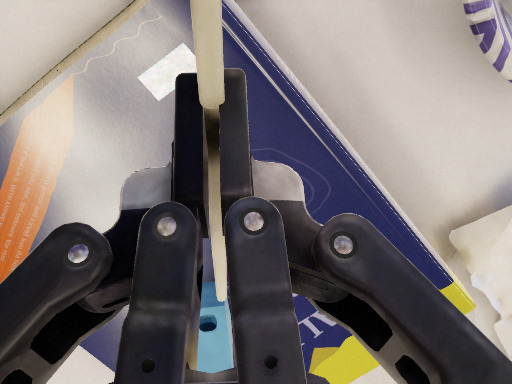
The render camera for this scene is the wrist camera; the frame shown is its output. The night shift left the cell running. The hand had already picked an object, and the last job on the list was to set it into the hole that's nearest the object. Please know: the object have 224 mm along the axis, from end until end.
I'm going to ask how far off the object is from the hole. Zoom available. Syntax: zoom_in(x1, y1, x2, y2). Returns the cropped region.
zoom_in(160, 260, 260, 360)
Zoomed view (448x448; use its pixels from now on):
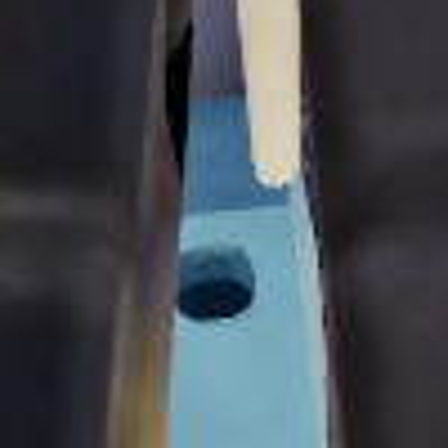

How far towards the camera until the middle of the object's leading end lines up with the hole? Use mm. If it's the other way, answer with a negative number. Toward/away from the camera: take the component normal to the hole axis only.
6.1

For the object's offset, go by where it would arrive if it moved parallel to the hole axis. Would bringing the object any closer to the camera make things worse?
No
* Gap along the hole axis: 16.7 mm

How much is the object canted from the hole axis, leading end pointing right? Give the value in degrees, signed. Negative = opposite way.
1

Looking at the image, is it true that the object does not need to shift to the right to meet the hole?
Yes

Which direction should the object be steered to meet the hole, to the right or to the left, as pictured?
It should be steered to the left.
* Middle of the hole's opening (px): (213, 282)
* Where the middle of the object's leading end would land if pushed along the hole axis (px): (276, 222)
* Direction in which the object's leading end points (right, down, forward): [-0.03, 0.49, 0.87]
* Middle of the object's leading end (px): (277, 171)
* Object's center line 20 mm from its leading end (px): (272, 99)
